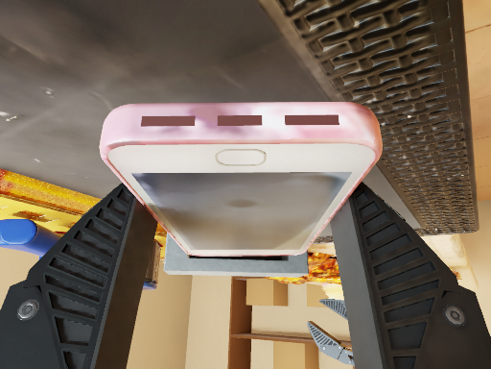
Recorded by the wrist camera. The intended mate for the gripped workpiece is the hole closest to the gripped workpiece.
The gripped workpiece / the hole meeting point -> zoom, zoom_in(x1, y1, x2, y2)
zoom_in(180, 40, 470, 330)
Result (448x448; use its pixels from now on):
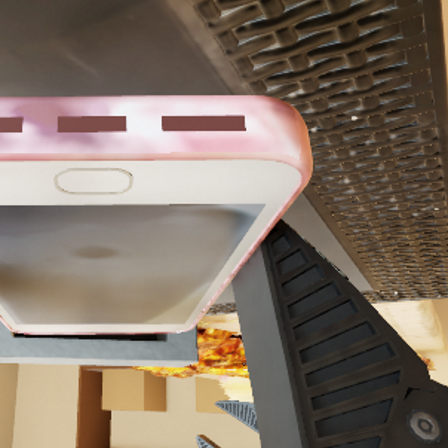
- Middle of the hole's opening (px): (91, 324)
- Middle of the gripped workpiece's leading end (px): (101, 320)
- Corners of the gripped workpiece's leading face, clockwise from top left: (26, 307), (175, 306), (176, 334), (25, 335)
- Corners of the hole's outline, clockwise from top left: (12, 306), (168, 312), (169, 341), (10, 337)
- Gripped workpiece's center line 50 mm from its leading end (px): (99, 286)
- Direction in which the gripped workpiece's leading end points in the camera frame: [0.01, 0.37, 0.93]
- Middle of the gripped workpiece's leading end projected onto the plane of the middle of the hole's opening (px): (92, 333)
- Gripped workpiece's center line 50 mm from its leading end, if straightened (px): (118, 294)
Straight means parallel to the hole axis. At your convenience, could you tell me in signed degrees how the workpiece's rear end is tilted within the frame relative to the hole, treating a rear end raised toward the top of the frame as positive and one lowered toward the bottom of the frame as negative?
+3°
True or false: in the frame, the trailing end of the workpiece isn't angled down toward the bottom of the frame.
True
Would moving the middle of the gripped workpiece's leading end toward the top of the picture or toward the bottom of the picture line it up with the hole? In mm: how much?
Up, 4.1 mm
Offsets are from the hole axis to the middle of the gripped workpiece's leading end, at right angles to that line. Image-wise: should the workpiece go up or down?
Up
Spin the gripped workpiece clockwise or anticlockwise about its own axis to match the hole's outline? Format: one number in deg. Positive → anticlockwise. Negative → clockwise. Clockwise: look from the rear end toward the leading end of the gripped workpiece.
-1
